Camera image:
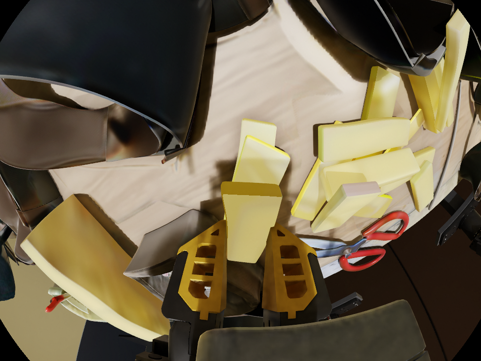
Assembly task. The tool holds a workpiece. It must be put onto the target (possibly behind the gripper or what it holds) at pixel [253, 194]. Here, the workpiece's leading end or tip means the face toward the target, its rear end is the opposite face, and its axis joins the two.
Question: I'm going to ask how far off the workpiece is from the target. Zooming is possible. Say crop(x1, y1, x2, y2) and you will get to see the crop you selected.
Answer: crop(120, 100, 350, 330)
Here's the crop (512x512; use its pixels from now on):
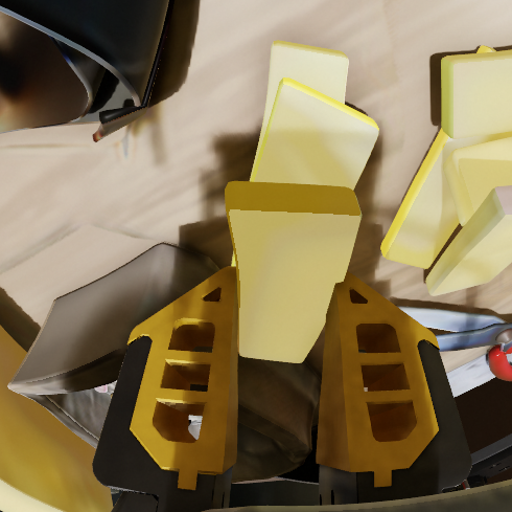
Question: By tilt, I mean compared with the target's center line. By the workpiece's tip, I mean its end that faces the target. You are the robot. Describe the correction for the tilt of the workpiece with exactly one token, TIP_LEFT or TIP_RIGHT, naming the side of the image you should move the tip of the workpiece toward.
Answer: TIP_LEFT
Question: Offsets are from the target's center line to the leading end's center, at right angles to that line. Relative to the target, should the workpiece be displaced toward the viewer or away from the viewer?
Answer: Toward the viewer
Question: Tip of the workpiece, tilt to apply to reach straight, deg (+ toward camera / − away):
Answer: -13°
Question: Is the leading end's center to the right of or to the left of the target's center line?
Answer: Left
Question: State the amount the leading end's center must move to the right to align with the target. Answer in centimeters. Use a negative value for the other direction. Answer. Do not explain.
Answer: 0.87
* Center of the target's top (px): [298, 210]
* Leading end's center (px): [281, 285]
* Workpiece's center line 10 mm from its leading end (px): [282, 313]
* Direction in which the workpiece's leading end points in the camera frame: [0.01, -0.72, 0.70]
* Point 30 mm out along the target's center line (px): [311, 279]
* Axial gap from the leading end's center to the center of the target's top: 1.18 cm
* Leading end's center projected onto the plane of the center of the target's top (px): [279, 260]
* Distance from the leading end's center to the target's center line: 2.20 cm
